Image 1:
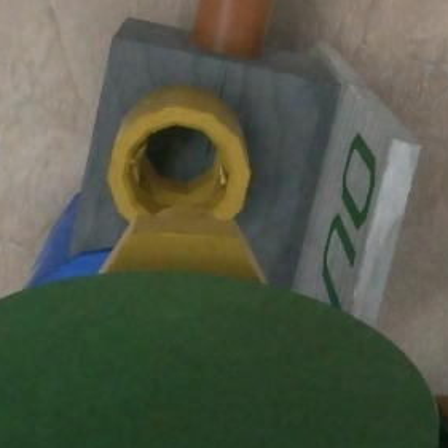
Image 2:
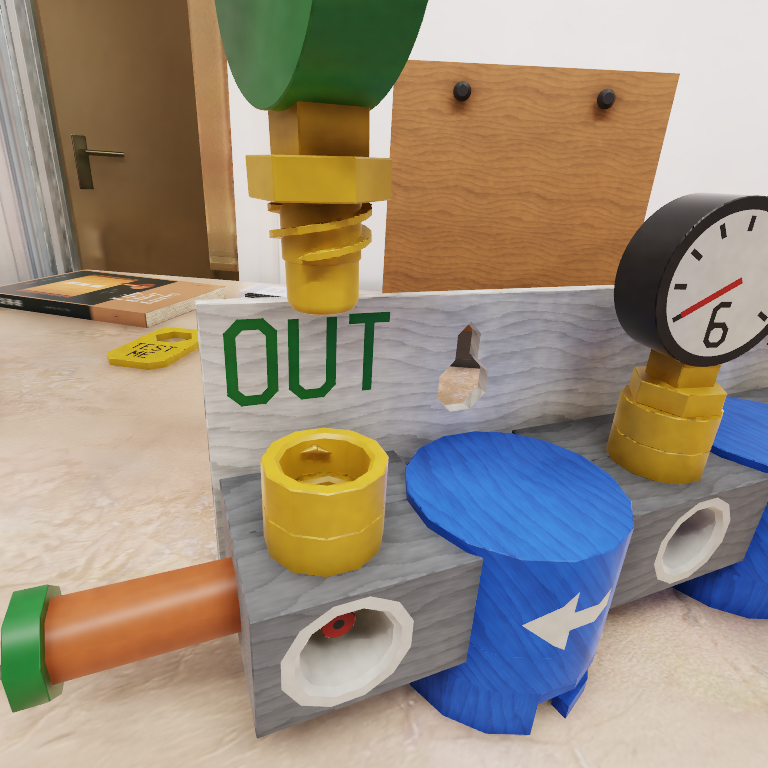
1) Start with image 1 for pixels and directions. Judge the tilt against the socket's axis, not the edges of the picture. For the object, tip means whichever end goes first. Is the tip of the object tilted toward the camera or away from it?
away

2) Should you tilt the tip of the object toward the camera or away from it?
toward

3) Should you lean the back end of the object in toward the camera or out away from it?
away

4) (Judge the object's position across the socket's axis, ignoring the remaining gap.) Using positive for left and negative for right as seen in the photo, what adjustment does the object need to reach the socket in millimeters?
+2.3 mm

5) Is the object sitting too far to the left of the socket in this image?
No

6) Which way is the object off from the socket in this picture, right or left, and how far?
Right, 2.3 mm
